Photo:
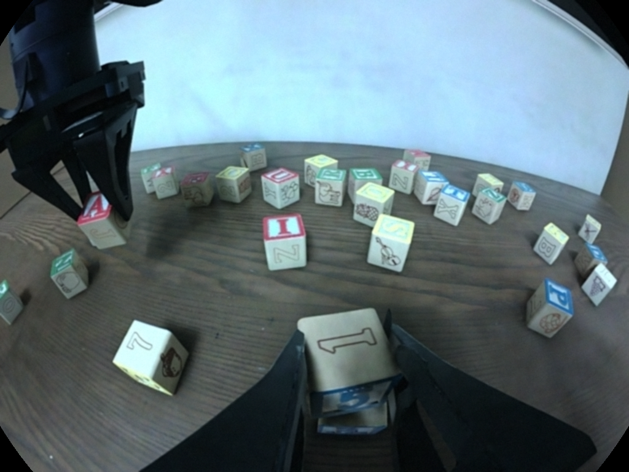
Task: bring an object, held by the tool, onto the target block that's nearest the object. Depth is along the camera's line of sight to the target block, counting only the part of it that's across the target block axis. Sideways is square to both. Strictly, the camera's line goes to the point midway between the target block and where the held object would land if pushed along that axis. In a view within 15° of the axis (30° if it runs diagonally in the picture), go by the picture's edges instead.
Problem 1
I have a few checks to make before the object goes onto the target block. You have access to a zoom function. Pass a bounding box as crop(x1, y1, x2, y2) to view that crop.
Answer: crop(270, 302, 440, 472)
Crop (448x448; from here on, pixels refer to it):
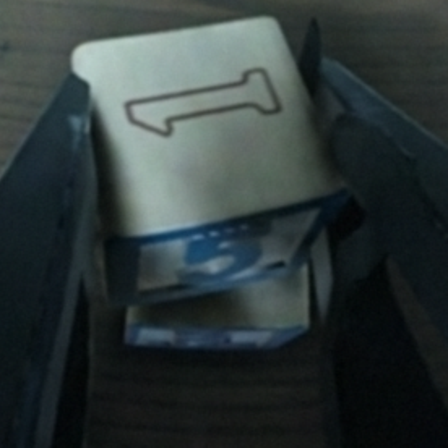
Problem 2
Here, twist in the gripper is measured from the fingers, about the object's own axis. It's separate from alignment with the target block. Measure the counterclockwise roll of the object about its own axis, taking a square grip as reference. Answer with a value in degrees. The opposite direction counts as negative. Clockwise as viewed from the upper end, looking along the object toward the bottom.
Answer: 10
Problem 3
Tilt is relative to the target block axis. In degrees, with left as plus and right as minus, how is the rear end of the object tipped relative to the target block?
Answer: +3°
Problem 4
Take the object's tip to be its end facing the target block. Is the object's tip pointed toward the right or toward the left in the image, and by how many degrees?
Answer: Toward the right, 3°
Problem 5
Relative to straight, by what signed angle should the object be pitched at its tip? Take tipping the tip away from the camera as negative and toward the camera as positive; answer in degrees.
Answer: -6°
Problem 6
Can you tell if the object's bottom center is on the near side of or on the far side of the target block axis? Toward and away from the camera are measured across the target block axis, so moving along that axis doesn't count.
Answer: far side
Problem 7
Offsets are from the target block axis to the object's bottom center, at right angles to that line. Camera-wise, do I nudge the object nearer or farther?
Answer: nearer
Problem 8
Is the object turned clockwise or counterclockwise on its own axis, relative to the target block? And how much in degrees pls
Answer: counterclockwise, 15°
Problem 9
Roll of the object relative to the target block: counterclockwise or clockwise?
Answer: counterclockwise
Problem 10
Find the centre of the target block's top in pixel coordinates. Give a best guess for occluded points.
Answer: (223, 244)
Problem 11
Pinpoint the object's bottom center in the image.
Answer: (186, 211)
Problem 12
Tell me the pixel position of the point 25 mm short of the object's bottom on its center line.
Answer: (201, 134)
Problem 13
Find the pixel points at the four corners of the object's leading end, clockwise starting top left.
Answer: (81, 148), (248, 121), (301, 271), (109, 311)
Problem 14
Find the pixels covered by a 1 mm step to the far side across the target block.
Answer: 5.5
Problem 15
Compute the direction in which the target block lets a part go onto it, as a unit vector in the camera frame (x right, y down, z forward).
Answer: [0.00, 0.78, 0.63]
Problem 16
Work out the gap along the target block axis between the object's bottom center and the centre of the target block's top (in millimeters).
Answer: 6 mm
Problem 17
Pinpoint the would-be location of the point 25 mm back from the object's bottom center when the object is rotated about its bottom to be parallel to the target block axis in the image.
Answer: (204, 152)
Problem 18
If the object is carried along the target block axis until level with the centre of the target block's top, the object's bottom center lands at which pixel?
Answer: (183, 222)
